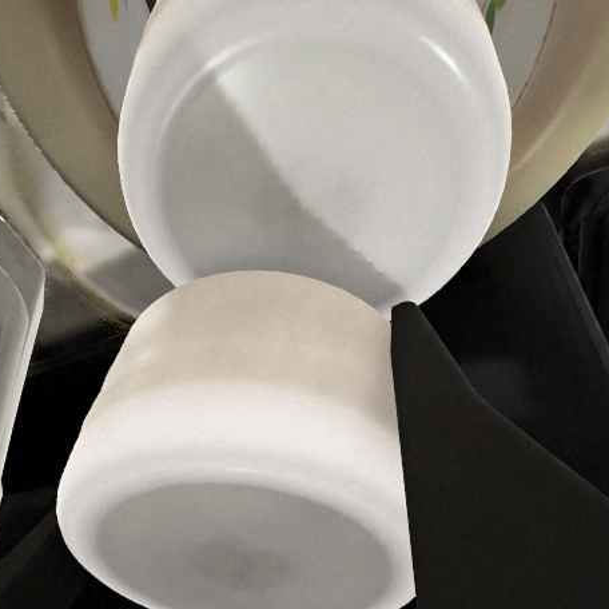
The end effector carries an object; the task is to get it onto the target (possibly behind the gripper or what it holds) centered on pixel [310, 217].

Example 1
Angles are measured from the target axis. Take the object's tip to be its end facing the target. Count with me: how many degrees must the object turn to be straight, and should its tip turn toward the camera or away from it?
10 degrees, toward the camera.
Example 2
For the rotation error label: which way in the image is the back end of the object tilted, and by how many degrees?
Left, 4°
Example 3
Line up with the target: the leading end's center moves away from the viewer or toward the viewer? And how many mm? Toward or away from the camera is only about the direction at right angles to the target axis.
toward, 32 mm
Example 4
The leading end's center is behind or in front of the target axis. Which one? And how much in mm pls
behind, 32 mm
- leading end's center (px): x=268, y=406
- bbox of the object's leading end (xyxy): [119, 270, 421, 493]
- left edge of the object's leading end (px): x=122, y=395
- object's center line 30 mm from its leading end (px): x=244, y=558
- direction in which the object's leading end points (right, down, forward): [0.09, -0.73, 0.68]
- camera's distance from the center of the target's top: 7.3 cm
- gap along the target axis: 9 mm
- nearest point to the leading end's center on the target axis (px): x=311, y=262
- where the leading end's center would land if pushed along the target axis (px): x=270, y=366
